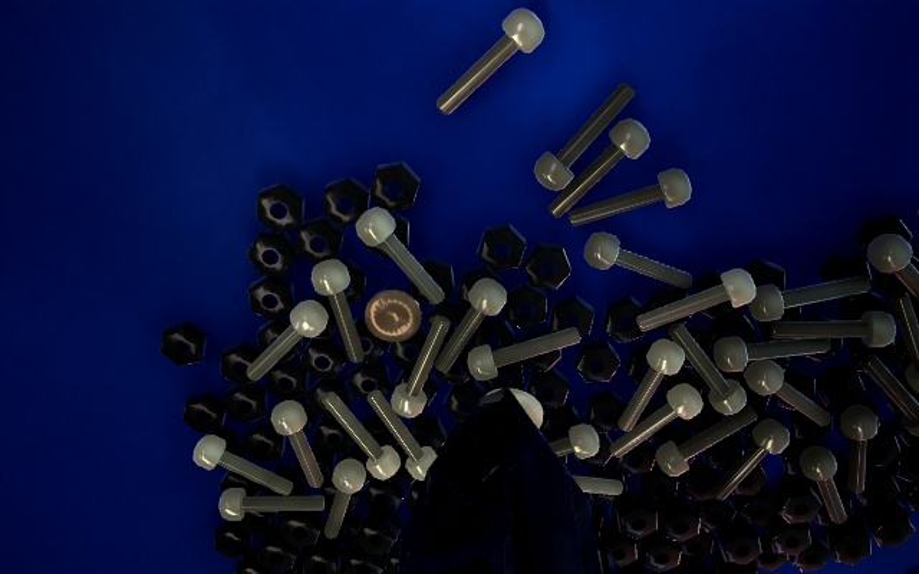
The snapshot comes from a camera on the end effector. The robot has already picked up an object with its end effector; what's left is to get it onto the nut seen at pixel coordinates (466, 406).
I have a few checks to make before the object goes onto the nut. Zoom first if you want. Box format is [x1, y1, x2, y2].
[420, 320, 620, 520]
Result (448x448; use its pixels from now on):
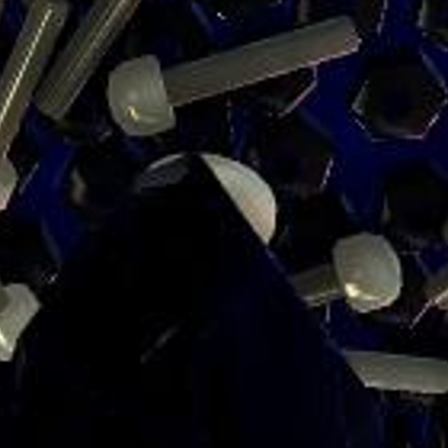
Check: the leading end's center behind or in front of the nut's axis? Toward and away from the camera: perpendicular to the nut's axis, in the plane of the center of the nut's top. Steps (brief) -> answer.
Leading end at (206, 201), nut at (104, 193)
Gap along the axis ≈ 3.6 mm
Pushed straight on, it lands at (203, 175)
Its miss has a component of 13.6 px toward the viewer
Scale that way ≈ 9.9 px/mm
Offset = 13.6 / 9.9 = 1.4 mm
So: in front
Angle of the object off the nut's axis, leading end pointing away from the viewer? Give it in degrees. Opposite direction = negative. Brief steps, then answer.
If it were straight, the object would be seen about 35° from end-on
It's seen about 50° from end-on
Its rear end leans 50 - 35 = 15° away from the viewer, so its leading end points toward the viewer
So: -15
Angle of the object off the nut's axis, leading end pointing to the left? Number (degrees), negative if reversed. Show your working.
Leading end at (206, 201)
10 mm back along its center line: (187, 299)
If it were straight, that would be at (212, 277)
The difference has a component of 25.5 px to the left
At about 12.91 px/mm, that's 25.5 / 12.91 = 2.0 mm
Its rear end leans asin(2.0 / 10) = 12° that way, so its leading end points to the right
So: -12
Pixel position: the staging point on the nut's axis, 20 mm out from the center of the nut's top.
(104, 351)
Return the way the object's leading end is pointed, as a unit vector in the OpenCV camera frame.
[0.19, -0.64, 0.74]
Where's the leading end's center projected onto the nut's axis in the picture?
(104, 218)
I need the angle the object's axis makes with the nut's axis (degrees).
18 degrees
